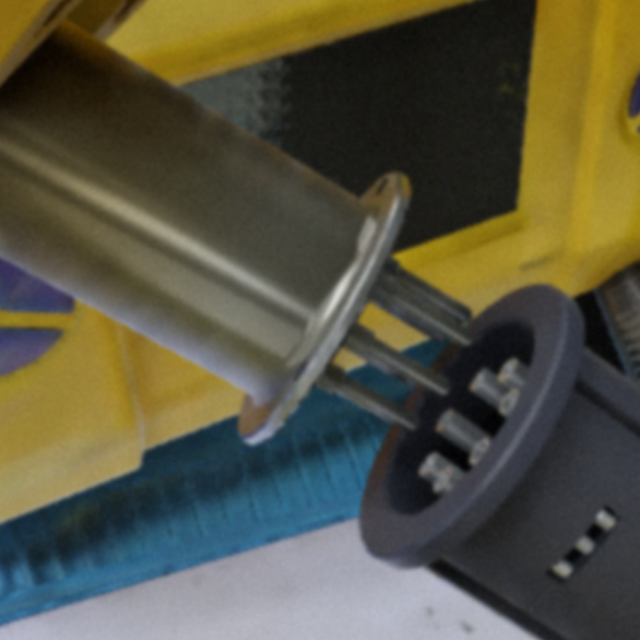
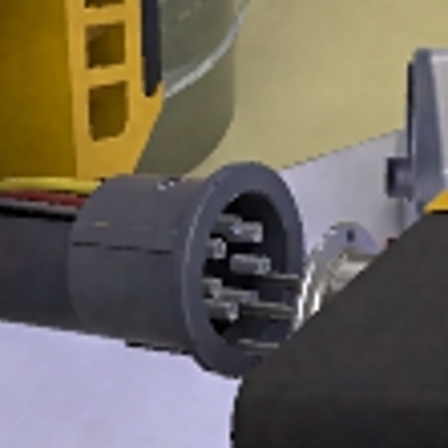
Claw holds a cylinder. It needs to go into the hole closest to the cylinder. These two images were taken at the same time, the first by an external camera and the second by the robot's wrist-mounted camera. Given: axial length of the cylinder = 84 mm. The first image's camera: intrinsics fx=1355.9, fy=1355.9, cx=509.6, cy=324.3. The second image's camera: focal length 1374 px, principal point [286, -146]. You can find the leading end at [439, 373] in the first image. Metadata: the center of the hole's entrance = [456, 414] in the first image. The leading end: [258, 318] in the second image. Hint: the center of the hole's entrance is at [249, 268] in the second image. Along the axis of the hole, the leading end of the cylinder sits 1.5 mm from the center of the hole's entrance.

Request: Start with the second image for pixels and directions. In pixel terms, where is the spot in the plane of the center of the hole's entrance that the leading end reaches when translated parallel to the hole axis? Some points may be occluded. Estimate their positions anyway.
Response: [250, 317]
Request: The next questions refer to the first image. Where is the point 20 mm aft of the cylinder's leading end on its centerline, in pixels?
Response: [259, 269]
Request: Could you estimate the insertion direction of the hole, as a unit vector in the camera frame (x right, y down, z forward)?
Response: [0.76, 0.56, 0.34]
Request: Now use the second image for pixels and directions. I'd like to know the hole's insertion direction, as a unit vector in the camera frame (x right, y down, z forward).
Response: [-0.83, 0.08, 0.55]
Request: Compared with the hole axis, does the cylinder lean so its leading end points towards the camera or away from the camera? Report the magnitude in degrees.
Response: 6 degrees towards
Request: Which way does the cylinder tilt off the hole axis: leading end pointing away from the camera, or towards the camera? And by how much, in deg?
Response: 6 degrees towards
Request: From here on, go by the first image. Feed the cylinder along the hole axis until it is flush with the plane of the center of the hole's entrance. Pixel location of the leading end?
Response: [451, 381]
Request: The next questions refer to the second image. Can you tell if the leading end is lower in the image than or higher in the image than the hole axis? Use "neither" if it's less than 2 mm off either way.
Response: Lower
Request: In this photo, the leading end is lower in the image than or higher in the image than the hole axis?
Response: Lower
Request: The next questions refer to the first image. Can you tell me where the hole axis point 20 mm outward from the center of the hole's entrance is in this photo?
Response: [280, 292]
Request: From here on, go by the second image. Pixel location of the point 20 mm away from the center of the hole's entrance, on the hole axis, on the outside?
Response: [368, 281]
